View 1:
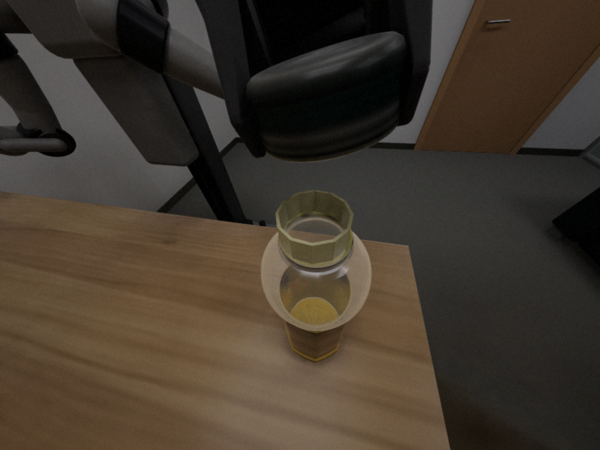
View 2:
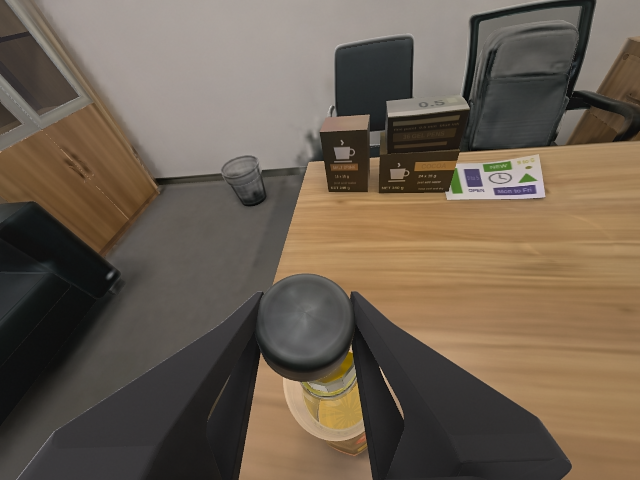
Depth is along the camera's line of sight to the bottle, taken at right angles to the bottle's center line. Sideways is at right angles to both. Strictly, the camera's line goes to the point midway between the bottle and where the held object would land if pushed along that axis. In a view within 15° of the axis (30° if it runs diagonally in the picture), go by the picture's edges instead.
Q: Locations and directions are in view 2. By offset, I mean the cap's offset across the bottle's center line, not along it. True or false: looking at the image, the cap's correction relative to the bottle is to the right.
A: True

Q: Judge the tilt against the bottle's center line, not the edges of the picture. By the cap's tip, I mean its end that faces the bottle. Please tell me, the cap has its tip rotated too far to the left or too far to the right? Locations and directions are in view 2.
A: Too far to the left.

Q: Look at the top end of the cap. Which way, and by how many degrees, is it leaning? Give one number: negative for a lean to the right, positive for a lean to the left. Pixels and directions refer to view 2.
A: -9°

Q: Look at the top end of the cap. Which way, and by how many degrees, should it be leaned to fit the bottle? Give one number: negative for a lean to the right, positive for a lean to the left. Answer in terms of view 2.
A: +9°

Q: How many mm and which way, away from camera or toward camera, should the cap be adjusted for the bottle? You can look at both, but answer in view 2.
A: 1.2 mm away from the camera.

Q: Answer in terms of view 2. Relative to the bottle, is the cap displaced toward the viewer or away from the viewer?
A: Toward the viewer

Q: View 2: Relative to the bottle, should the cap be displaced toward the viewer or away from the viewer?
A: Away from the viewer

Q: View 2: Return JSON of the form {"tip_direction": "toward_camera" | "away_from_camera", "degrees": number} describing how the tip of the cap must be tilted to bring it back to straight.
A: {"tip_direction": "toward_camera", "degrees": 5}
